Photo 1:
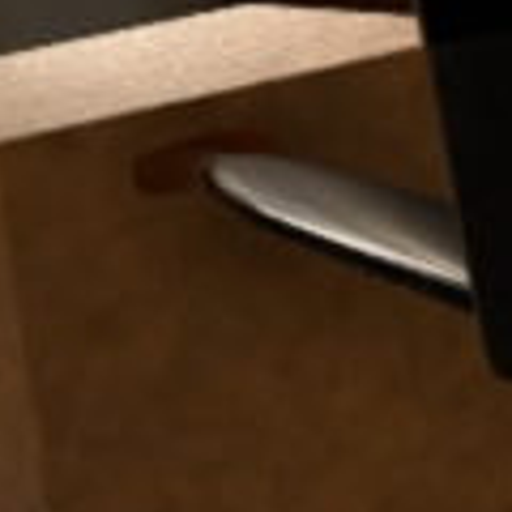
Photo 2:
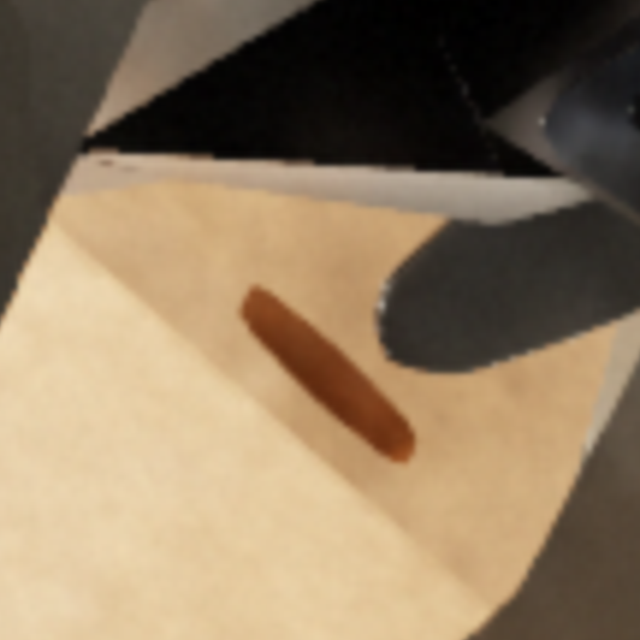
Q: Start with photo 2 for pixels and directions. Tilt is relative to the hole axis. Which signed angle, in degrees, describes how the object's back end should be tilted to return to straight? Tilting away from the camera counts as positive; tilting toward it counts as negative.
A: -3°

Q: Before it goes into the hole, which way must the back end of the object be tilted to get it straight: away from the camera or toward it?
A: The back end must be tilted 3° toward the camera.
